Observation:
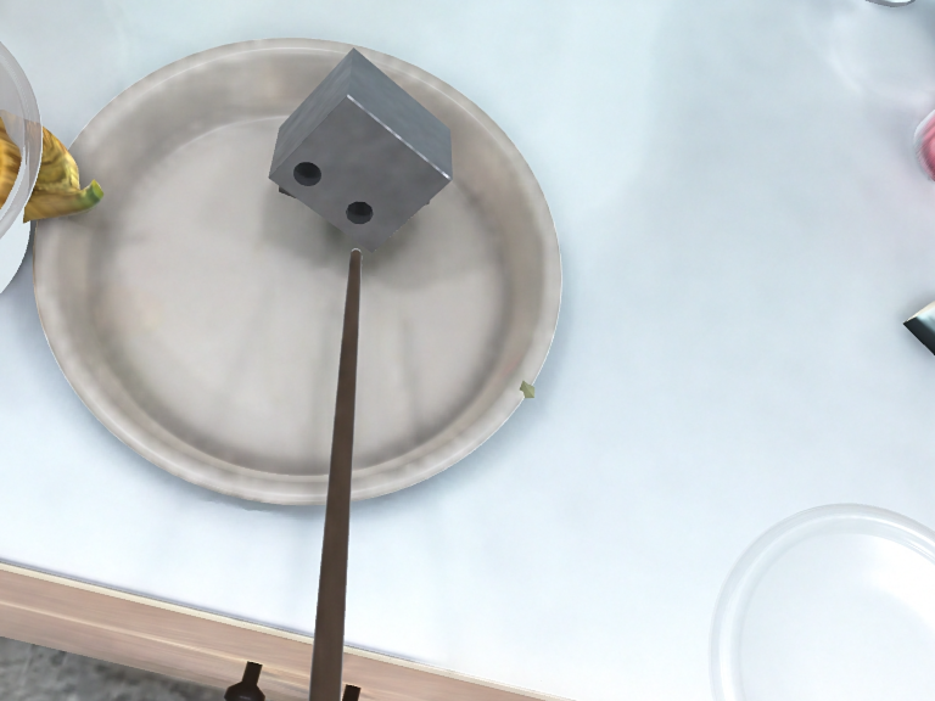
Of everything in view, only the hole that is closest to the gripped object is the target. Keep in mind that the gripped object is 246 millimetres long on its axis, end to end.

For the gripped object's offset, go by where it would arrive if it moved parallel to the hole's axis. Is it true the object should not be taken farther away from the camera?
Yes

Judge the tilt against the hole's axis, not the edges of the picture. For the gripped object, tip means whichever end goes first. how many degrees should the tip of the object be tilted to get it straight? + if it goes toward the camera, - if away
-3°
